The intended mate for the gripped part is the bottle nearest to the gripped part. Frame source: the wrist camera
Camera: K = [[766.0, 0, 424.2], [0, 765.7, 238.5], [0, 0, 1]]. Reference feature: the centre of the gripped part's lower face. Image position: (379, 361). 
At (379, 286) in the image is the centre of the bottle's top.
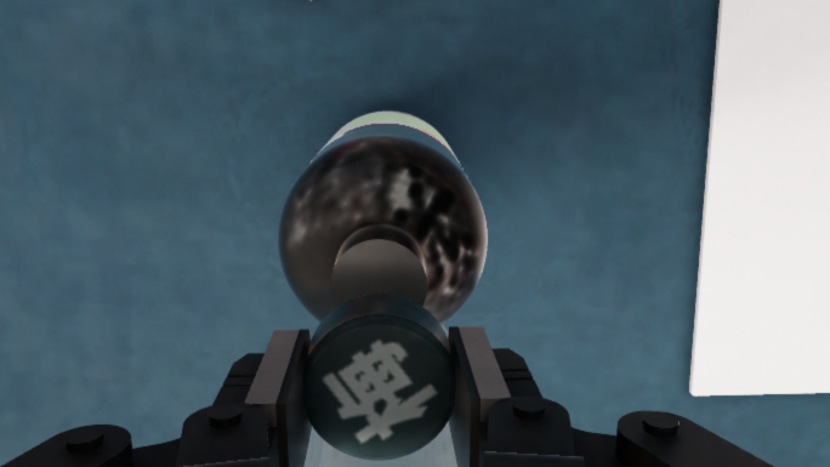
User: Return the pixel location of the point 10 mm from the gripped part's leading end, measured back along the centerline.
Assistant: (379, 381)
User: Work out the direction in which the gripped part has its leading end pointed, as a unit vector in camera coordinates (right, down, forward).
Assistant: [-0.05, -0.23, 0.97]
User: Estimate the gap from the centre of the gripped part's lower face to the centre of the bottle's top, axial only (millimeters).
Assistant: 33
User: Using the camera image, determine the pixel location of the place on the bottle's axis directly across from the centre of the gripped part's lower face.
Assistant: (375, 332)
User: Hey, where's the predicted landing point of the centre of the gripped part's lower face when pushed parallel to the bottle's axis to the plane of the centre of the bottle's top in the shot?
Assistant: (382, 310)
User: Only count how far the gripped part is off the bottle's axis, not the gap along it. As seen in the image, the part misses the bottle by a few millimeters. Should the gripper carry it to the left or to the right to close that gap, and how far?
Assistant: To the left, 1 mm
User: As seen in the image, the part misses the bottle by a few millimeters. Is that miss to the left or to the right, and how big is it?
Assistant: To the right, 1 mm
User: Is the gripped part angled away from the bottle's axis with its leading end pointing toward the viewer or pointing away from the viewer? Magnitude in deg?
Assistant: 0°
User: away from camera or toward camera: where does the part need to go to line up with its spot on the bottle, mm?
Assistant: toward camera, 6 mm
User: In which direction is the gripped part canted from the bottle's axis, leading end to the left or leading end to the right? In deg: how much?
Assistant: 1° left
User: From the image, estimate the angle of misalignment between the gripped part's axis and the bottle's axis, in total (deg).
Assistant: 1
